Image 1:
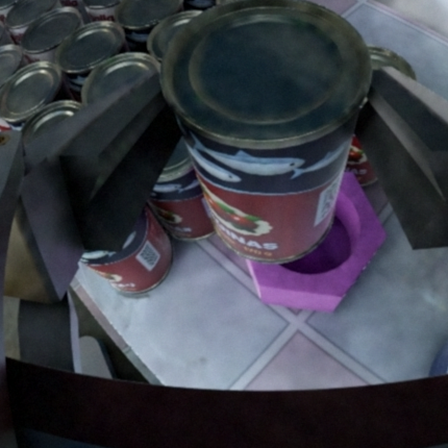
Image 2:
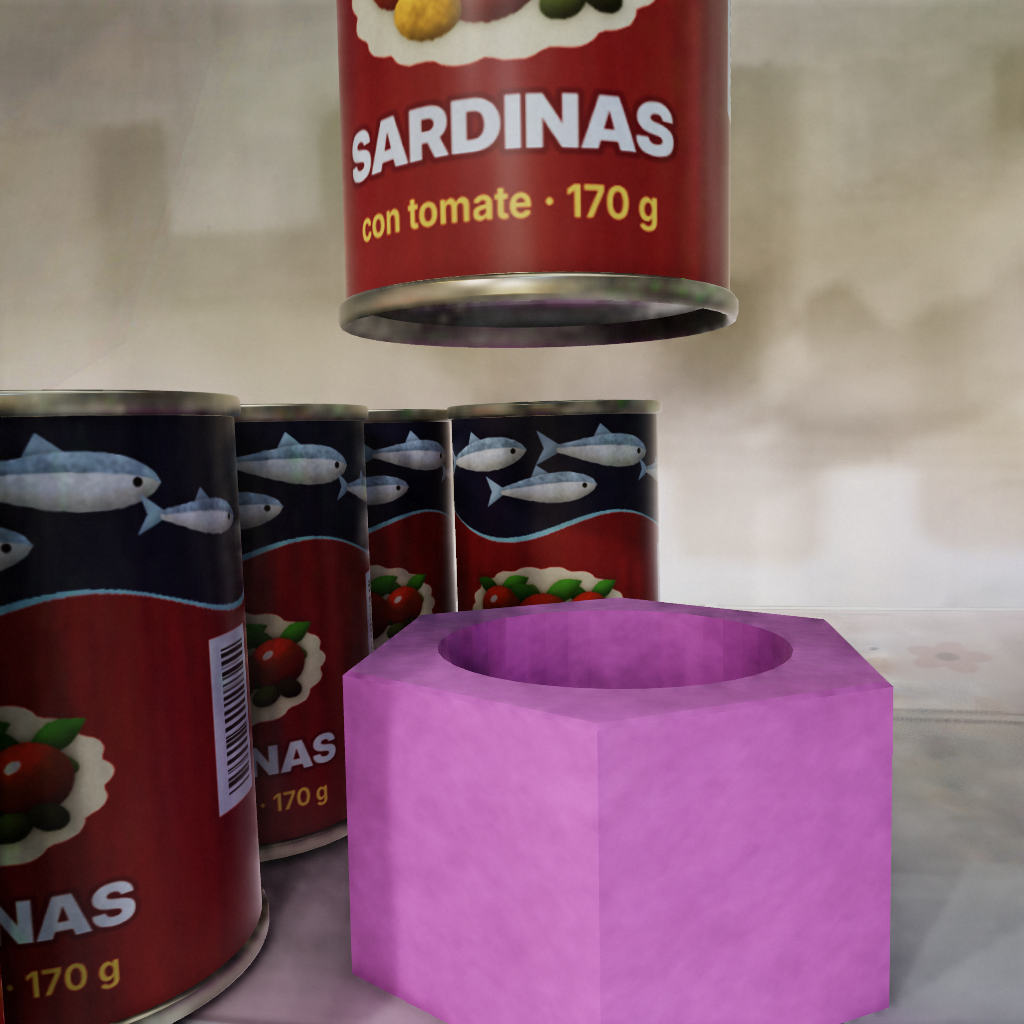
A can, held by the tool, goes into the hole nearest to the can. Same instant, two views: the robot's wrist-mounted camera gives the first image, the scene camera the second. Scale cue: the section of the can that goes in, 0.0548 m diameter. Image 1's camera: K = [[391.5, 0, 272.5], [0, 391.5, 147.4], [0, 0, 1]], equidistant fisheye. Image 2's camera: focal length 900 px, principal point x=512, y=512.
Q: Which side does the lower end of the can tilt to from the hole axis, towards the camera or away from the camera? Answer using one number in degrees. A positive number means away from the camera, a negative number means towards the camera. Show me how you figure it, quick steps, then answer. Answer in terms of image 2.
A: If it were straight, the can would be seen about 97° from end-on
It's seen about 97° from end-on
Its top leans 97 - 97 = 0°
Answer: 0
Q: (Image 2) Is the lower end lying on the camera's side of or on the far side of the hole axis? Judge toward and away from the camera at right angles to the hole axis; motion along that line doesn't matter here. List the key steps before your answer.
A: Image 2: lower end at x=537, y=329, hole at x=611, y=642
Image 1: lower end at x=272, y=204, hole at x=309, y=225
Let g be the gap along the axis, d the offset away from image 2's camera, and s the offset to the right in image 2
s ≈ -10.7 mm
In image 2 it looks 43.5 mm out along the axis: 0.98 g + 0.22 d + 0.01 s = 43.5
In image 1 it looks 6.2 mm out along the axis: 0.4 g + 0.84 d - 0.36 s = 6.2
Solving: g = 49.1 mm, d = -20.6 mm
Answer: Camera's side
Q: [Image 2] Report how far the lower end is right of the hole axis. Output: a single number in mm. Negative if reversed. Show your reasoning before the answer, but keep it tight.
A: Lower end at x=537, y=329, hole at x=611, y=642
Gap along the axis ≈ 49.1 mm
Pushed straight in, it lands at x=542, y=673
Its miss has a component of 69.0 px left
Scale that way ≈ 6.45 px/mm
Offset = 69.0 / 6.45 = 10.7 mm
Answer: -10.7
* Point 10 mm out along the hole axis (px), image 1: x=311, y=218
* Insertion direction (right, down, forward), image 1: [0.01, 0.56, 0.83]
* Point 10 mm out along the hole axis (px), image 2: x=610, y=582
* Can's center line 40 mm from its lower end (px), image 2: x=533, y=33
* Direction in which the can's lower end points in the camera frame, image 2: [0.02, 1.00, 0.08]
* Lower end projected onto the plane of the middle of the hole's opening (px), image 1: x=273, y=243
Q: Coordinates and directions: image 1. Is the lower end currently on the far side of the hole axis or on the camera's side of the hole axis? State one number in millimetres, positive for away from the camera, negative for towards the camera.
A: -12.5
